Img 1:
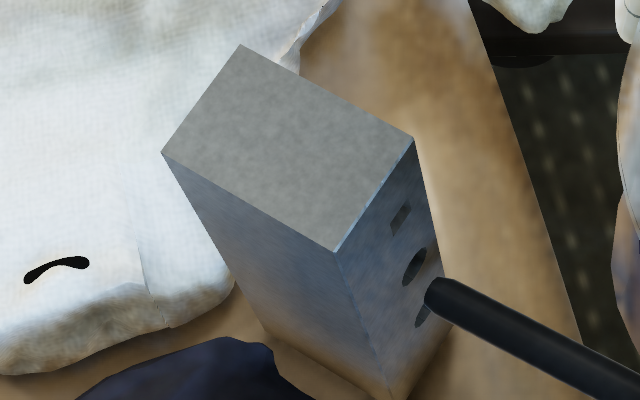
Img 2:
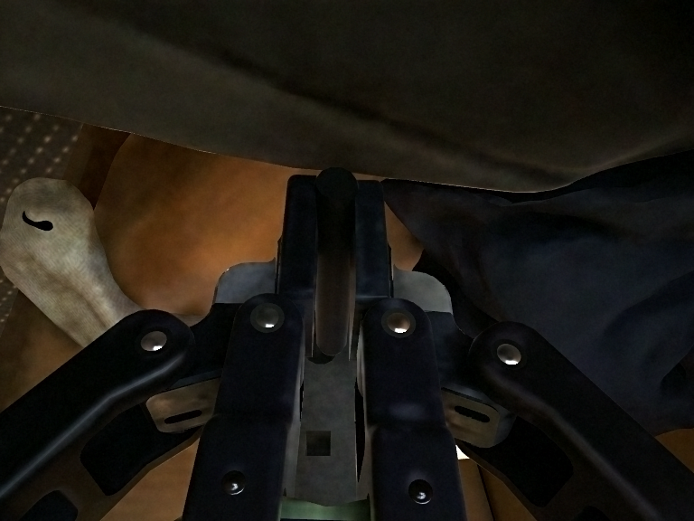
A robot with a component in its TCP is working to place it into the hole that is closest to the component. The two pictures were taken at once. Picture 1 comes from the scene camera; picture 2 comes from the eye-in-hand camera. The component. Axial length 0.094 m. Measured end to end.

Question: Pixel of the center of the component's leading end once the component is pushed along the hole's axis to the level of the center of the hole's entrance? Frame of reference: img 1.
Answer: [405, 275]

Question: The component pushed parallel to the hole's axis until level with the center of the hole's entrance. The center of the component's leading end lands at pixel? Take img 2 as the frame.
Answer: [330, 356]

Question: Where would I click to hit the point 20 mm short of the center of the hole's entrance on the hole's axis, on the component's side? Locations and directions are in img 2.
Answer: [320, 322]

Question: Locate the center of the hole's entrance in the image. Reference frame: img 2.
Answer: [320, 349]

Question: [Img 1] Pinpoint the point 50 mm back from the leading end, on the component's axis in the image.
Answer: [593, 374]

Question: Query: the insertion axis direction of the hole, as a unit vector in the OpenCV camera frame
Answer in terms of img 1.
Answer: [-0.82, -0.46, 0.34]

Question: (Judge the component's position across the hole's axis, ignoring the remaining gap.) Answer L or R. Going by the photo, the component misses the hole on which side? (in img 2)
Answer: R

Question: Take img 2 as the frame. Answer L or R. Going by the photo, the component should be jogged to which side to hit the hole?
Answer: L

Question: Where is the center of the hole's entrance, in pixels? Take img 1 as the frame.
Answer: [414, 266]

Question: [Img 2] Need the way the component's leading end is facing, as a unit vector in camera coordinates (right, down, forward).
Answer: [-0.04, 0.51, 0.86]

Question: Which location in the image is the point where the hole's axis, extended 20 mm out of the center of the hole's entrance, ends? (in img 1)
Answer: [475, 302]

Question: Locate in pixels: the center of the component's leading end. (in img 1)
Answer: [433, 291]

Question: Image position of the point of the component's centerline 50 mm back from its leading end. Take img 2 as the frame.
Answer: [333, 279]

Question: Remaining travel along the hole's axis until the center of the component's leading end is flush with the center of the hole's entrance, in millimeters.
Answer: 8.9 mm

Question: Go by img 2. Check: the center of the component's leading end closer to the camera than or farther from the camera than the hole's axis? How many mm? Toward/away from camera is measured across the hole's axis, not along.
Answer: closer, 2.6 mm

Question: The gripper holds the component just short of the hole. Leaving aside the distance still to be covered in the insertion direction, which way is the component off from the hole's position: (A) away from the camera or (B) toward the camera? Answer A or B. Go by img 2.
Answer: B

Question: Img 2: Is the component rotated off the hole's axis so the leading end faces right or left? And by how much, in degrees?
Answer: 0°

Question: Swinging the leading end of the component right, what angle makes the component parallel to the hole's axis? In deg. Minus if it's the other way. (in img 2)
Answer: 0

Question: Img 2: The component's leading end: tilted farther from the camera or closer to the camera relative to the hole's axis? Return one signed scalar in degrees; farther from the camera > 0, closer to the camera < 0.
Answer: +7

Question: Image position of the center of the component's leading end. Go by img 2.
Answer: [331, 344]

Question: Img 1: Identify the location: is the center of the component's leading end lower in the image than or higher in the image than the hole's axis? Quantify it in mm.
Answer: lower, 3.2 mm

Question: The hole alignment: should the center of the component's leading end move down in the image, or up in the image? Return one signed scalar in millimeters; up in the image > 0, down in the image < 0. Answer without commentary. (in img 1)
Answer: +3.2

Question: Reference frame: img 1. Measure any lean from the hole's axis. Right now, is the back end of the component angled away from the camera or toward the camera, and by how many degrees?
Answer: Toward the camera, 7 degrees

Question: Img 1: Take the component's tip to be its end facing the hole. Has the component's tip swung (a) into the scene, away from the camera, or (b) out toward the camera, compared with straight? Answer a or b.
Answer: a
